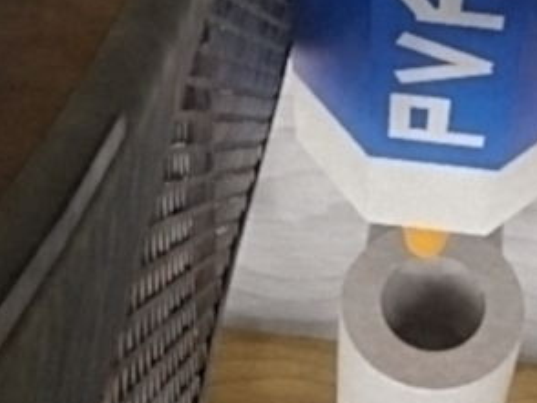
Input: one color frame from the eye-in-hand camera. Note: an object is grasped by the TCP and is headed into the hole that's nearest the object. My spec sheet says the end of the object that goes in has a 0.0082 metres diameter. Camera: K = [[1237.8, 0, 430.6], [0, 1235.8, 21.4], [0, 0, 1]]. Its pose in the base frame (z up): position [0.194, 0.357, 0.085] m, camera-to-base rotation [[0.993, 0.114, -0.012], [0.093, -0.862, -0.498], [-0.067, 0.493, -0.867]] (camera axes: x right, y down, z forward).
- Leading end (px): (425, 239)
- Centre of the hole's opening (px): (433, 302)
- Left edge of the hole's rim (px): (380, 295)
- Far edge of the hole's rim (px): (439, 256)
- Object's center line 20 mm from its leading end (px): (435, 146)
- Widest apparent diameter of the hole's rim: 106 px
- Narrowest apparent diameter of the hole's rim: 96 px
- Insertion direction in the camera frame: [-0.06, 0.65, 0.76]
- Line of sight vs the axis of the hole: 28°
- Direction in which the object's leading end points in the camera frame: [-0.05, 0.58, 0.81]
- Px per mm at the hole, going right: 8.8
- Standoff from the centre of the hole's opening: 12 mm
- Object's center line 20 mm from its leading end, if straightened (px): (438, 131)
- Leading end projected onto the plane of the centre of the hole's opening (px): (419, 292)
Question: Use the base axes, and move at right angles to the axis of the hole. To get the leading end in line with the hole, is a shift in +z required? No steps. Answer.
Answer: Yes
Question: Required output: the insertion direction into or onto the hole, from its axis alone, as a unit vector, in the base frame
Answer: [0.00, -0.94, -0.34]
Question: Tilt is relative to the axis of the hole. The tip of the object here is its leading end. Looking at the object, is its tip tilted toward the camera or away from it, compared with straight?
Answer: away
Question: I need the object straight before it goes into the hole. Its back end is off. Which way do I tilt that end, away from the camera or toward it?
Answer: Away from the camera.
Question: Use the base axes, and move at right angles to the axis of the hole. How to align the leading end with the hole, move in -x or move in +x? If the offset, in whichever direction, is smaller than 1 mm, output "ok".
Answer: +x
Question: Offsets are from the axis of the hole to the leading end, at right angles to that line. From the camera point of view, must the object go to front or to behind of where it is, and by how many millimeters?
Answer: To front, 1 mm
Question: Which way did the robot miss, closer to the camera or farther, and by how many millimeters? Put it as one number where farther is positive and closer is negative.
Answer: +1 mm
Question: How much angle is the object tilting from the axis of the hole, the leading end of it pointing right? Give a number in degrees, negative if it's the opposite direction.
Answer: 0
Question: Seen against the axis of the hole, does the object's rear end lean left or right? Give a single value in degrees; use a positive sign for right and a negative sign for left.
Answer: 0
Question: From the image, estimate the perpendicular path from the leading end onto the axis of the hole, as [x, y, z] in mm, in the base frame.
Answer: [1.7, -0.4, 1.0]
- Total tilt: 5°
